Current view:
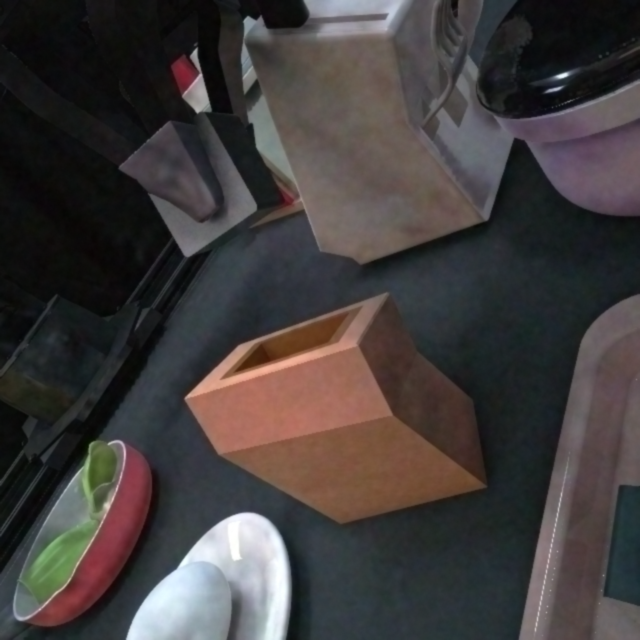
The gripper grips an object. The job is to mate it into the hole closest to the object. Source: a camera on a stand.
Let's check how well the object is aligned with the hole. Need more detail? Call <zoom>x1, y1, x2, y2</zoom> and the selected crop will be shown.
<zoom>150, 140, 410, 400</zoom>
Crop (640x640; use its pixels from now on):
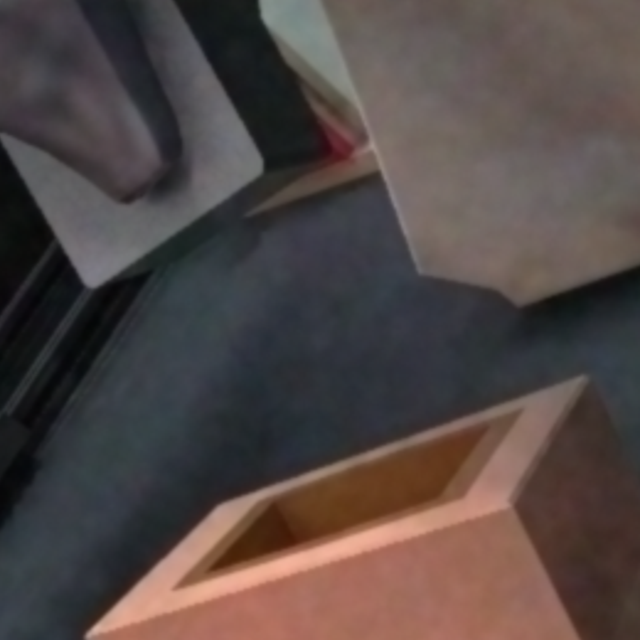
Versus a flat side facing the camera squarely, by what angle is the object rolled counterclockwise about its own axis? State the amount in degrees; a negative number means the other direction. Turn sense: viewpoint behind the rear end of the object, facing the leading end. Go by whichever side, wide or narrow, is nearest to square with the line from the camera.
-32
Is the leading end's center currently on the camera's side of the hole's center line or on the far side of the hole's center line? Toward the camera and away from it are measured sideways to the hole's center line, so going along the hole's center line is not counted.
far side
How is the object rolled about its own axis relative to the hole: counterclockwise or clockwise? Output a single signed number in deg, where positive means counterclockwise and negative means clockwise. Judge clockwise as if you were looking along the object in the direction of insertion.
1
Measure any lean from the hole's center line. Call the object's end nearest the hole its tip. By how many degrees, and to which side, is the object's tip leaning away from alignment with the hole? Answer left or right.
2 degrees, right
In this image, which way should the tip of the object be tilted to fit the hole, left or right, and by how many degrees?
Left, 2 degrees
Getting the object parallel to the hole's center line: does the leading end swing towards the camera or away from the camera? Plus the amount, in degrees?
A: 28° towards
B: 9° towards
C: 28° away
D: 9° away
D
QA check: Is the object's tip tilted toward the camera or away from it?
The tip is tilted 9° toward the camera.
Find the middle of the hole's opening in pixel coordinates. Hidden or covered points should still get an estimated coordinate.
(347, 499)
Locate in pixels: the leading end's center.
(213, 223)
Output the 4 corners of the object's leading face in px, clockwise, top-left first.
(89, 292), (268, 169), (337, 153), (168, 267)
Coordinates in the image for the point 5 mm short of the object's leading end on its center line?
(196, 193)
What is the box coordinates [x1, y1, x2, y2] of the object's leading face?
[89, 153, 337, 292]
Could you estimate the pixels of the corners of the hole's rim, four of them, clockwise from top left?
(275, 498), (492, 423), (437, 500), (201, 576)
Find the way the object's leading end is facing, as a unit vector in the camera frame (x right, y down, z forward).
[0.49, 0.87, 0.09]
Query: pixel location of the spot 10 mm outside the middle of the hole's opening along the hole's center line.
(313, 435)
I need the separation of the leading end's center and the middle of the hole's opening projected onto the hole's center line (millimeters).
39.9 mm
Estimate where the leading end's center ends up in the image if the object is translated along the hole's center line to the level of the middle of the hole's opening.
(336, 453)
